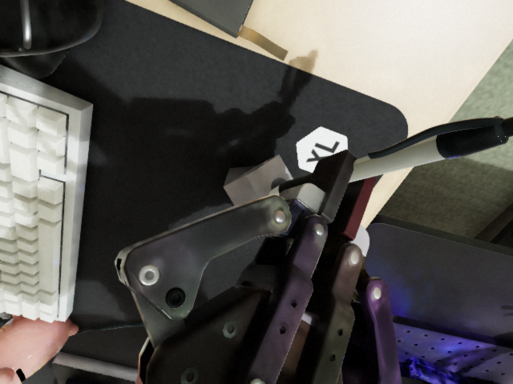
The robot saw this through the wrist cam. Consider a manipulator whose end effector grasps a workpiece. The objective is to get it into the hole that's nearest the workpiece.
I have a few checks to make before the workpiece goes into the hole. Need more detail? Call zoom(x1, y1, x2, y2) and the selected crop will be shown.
zoom(210, 120, 310, 220)
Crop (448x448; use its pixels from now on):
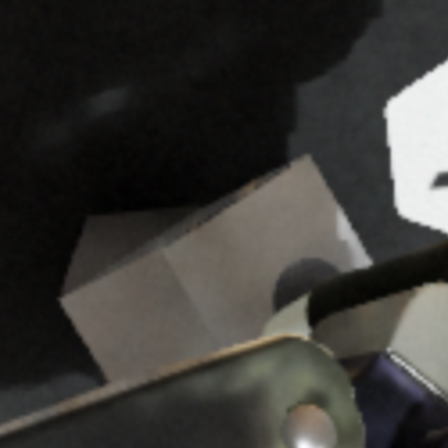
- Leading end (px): [272, 333]
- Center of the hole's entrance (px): [316, 307]
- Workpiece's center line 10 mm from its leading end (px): [308, 323]
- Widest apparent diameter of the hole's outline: 103 px
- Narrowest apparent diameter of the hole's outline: 82 px
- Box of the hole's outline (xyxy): [273, 257, 357, 357]
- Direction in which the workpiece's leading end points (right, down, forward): [-0.49, 0.16, 0.85]
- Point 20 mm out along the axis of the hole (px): [393, 281]
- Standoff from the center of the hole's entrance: 1.9 mm
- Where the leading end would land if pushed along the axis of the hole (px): [265, 335]
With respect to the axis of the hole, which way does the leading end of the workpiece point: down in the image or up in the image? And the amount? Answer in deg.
Up, 1.4 degrees
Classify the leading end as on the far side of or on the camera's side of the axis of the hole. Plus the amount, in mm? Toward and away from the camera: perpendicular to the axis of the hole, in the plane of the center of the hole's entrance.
Camera's side, 11.3 mm
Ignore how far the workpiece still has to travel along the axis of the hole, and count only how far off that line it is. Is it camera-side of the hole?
Yes.
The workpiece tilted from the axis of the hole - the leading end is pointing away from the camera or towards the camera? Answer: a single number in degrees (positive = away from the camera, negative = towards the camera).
1.4
